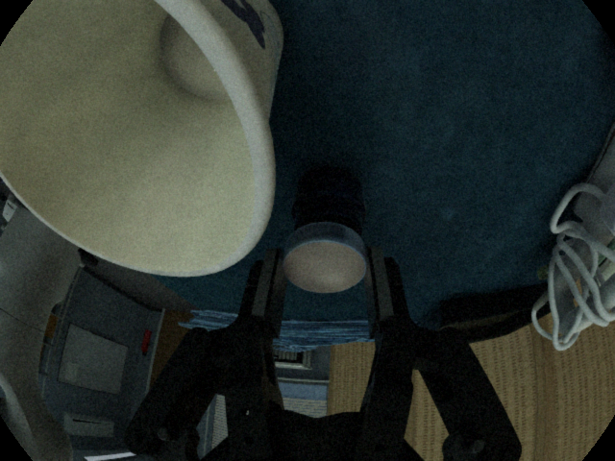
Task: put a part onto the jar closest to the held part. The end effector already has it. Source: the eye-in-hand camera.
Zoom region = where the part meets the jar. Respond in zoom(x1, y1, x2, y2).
zoom(280, 190, 410, 320)
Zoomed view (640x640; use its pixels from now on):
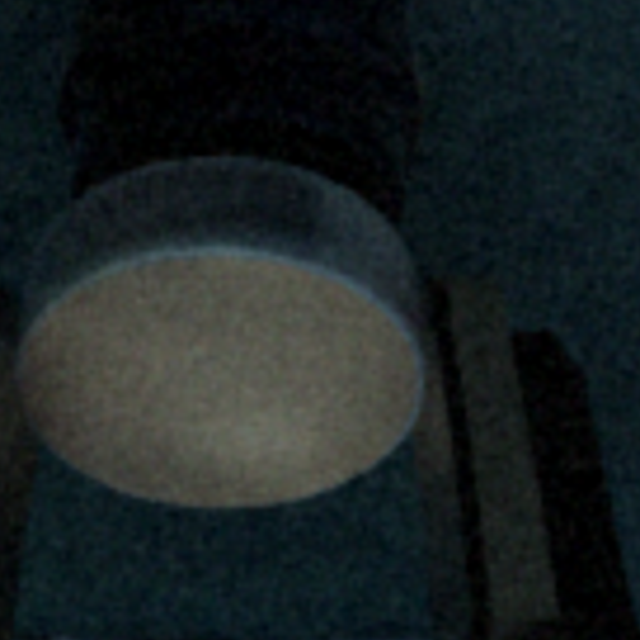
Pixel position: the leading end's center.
[221, 304]
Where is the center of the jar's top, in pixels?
[238, 211]
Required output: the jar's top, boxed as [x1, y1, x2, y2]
[72, 105, 406, 296]
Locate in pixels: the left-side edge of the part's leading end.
[27, 300]
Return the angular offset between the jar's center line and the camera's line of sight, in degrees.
56
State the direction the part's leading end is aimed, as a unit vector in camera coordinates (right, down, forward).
[0.06, -0.68, 0.73]
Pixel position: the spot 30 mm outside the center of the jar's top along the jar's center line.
[231, 474]
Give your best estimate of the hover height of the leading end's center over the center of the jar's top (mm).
11
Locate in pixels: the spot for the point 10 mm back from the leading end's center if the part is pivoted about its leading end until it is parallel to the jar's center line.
[218, 392]
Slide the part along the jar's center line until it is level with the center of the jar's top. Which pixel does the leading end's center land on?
[223, 211]
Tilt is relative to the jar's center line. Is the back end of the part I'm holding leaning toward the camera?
Yes.
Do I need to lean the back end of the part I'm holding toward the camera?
No.
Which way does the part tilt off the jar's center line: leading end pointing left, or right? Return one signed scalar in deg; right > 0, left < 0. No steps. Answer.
-1
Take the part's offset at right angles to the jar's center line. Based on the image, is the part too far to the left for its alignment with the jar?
Yes
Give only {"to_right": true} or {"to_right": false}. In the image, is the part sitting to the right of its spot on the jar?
{"to_right": false}
